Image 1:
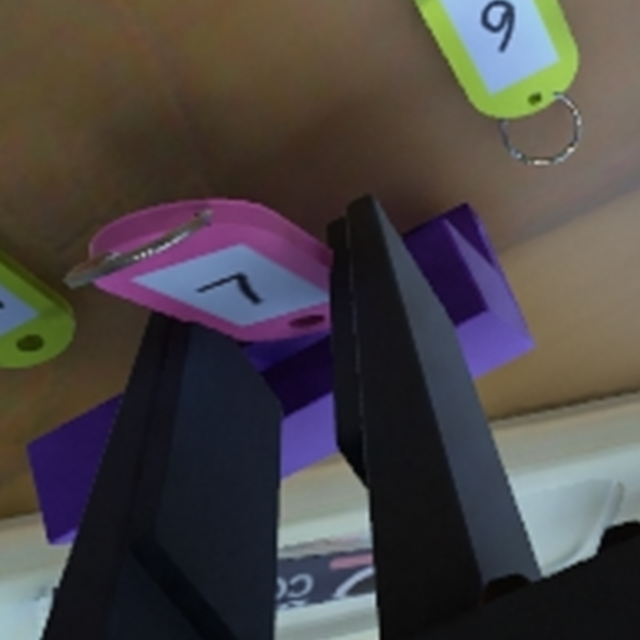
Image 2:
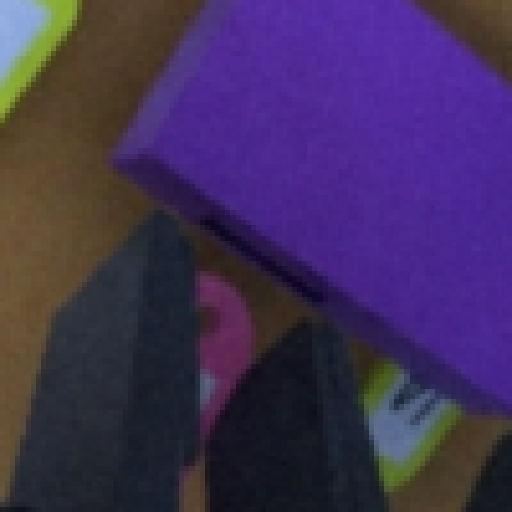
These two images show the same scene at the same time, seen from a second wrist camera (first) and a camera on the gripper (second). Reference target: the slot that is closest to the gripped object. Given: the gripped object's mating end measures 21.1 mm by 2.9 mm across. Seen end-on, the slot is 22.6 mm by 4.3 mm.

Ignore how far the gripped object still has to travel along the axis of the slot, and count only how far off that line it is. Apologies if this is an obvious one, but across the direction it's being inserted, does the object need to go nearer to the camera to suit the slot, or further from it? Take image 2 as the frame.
further
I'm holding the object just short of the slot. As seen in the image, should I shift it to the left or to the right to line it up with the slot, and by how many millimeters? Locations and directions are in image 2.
To the right, 4.0 mm
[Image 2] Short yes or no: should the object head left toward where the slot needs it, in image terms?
No
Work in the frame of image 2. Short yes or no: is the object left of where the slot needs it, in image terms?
Yes
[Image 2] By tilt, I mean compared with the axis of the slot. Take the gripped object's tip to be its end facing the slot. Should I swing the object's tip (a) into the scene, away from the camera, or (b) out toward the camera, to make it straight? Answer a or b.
a
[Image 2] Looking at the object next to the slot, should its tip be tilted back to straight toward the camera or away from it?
Its tip should be tilted back away from the camera.
